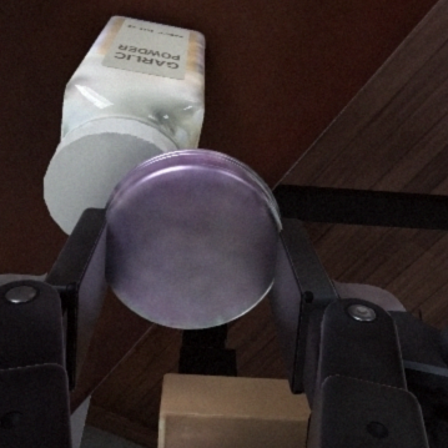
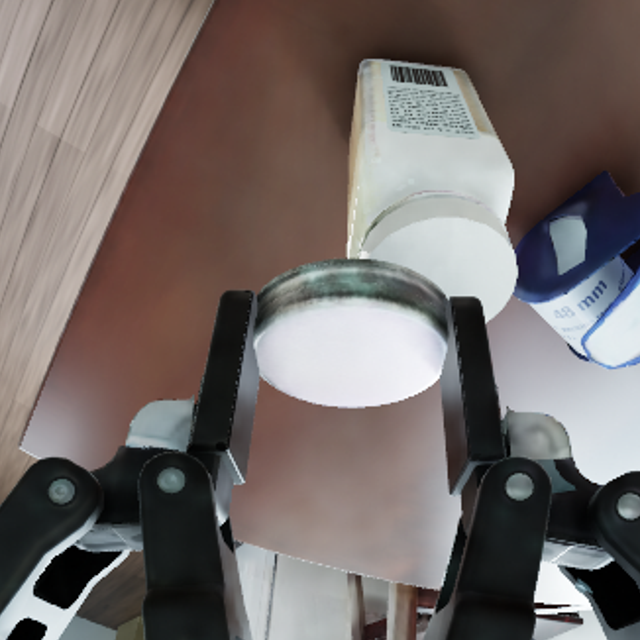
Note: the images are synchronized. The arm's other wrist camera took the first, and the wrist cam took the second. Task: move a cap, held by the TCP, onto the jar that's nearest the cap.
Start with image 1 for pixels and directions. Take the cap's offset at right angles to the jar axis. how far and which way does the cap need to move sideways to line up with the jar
21.0 mm left

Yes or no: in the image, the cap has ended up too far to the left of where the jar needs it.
No

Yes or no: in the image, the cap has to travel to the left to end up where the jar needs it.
Yes

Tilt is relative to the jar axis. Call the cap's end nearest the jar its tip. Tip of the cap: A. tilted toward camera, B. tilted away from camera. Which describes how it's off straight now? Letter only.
B

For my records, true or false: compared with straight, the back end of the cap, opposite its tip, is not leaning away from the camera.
True

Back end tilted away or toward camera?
toward
